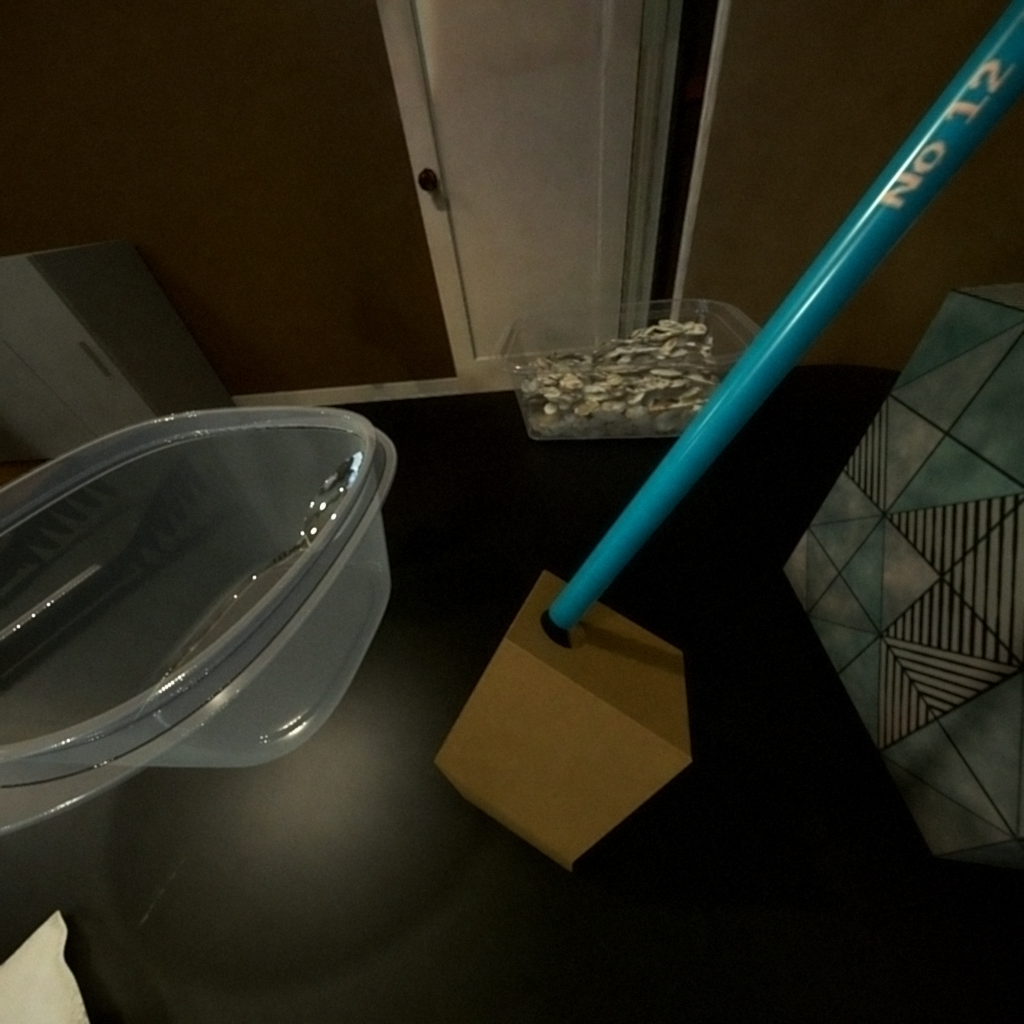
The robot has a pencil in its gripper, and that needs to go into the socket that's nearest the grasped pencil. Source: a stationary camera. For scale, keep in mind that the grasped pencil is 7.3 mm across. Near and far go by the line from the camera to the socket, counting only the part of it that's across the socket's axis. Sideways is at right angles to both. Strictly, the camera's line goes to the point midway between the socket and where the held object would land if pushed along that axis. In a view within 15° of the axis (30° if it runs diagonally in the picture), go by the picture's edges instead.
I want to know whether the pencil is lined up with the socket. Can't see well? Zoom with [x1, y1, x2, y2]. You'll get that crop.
[510, 510, 650, 650]
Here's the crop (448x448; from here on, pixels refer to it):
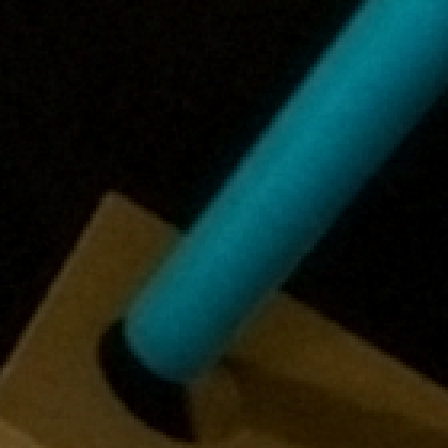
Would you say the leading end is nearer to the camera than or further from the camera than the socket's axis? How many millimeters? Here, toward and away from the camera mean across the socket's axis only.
Further, 0.5 mm
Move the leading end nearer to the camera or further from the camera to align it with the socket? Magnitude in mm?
Nearer, 0.5 mm
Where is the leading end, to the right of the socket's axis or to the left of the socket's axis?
Left
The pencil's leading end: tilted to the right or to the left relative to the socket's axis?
Left
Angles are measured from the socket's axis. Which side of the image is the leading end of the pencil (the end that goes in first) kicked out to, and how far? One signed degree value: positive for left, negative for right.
4°
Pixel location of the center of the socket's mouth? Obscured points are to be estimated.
[169, 377]
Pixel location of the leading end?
[161, 348]
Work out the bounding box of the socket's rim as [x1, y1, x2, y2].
[96, 316, 240, 445]
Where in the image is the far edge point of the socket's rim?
[194, 337]
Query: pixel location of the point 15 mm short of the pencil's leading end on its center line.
[266, 218]
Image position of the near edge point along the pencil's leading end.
[144, 373]
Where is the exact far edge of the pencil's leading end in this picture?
[176, 325]
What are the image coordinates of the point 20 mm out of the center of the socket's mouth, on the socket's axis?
[296, 187]
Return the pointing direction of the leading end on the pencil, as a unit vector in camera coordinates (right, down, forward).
[-0.44, 0.76, 0.47]
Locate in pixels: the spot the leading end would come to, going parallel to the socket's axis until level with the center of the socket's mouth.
[153, 360]
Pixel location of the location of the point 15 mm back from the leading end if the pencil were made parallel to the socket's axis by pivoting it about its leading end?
[253, 208]
